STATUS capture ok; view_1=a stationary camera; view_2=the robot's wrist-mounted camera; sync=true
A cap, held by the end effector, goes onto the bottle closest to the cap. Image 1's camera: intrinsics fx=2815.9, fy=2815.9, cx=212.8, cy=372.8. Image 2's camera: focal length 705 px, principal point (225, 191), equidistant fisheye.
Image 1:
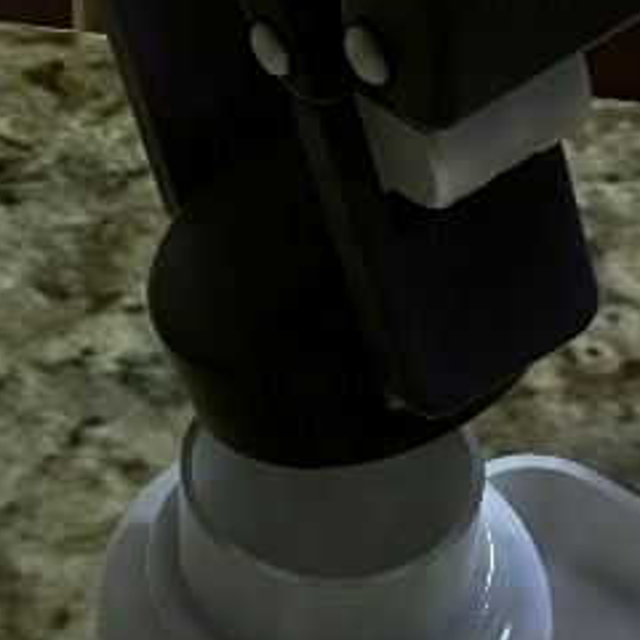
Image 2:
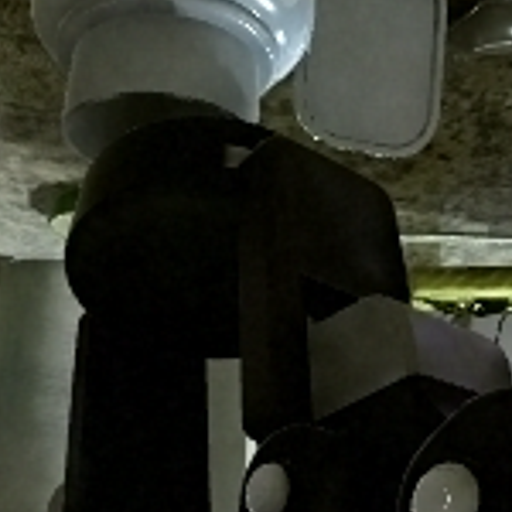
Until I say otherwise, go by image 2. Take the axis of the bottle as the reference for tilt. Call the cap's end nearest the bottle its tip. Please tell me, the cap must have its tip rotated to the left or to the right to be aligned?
To the left.
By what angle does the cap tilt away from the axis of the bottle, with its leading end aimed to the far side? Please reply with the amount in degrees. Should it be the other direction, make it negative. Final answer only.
22
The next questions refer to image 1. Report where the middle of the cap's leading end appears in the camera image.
(373, 332)
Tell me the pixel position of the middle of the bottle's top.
(331, 465)
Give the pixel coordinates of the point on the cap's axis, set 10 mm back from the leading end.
(342, 260)
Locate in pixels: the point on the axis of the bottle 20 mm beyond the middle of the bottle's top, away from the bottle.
(339, 337)
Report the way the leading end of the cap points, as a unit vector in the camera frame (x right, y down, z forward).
[0.34, 0.72, 0.61]
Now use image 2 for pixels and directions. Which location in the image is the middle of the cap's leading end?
(209, 215)
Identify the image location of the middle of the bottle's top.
(158, 141)
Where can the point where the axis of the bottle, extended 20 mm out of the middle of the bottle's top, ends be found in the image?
(146, 261)
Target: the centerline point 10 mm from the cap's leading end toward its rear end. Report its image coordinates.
(204, 266)
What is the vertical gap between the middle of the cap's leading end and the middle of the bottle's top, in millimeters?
12
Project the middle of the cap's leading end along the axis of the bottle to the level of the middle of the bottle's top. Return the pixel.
(213, 145)
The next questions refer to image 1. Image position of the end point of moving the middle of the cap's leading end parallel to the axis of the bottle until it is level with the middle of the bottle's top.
(367, 407)
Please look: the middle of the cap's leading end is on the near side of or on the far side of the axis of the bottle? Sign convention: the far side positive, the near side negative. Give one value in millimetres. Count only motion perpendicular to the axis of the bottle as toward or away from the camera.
8
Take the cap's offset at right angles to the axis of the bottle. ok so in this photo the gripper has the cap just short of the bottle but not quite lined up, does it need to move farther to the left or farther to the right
farther to the left
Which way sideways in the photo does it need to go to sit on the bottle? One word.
left
